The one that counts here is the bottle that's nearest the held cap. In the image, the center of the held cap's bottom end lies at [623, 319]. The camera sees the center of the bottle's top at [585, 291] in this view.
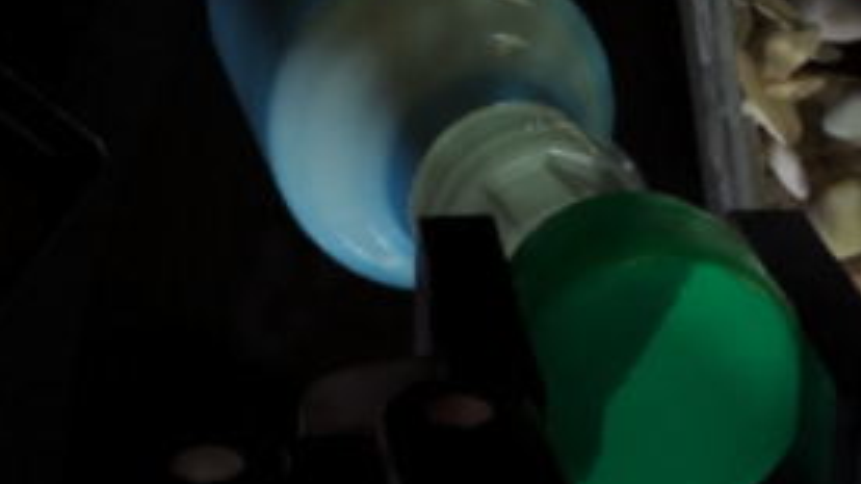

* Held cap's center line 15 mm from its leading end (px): [656, 377]
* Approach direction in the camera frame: [-0.16, -0.32, 0.93]
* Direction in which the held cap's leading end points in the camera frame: [-0.03, -0.29, 0.96]
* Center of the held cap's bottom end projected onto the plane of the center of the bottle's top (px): [583, 274]
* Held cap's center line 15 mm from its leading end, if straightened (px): [678, 382]

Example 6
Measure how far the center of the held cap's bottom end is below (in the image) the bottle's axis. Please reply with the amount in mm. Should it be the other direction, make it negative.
-1.8

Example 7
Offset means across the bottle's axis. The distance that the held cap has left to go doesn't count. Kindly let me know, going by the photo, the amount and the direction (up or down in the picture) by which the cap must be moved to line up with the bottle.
Down, 1.8 mm

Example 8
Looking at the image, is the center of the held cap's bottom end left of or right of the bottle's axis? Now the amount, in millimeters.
Left, 0.3 mm

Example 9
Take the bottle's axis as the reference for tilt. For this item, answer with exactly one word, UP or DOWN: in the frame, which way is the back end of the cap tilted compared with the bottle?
UP

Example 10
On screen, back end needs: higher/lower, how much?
Lower, 2°

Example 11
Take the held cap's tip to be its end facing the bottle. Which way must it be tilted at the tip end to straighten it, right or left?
left
